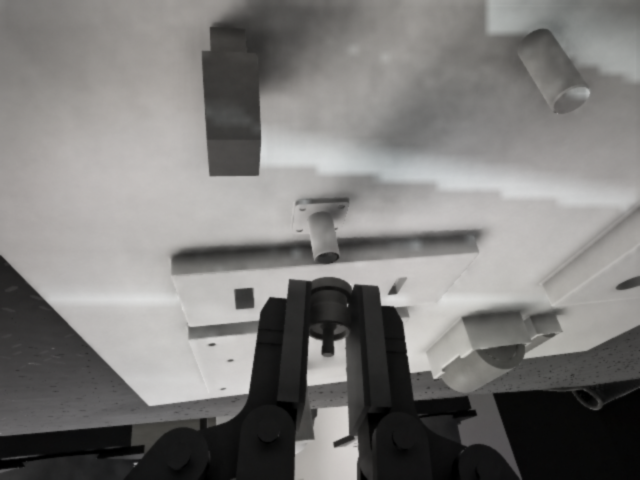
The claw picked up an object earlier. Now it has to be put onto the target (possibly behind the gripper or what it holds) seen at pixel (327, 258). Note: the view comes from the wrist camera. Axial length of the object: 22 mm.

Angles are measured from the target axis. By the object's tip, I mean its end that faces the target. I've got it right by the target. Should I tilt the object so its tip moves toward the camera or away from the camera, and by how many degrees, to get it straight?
Tip toward the camera, 7.5°
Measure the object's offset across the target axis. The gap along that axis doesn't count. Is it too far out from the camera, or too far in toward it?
Too far out from the camera, 7 mm.
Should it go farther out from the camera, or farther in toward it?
Farther in toward the camera, 7 mm.
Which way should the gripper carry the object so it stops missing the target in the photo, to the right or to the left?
It should carry it to the right.
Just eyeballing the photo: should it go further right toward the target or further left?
It should go further right.
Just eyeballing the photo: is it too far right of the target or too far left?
It's too far left.
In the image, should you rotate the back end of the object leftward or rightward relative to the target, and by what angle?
Rightward, 9.5°
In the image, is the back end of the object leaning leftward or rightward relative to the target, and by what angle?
Leftward, 9.5°
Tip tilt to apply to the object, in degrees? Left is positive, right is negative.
+9.5°
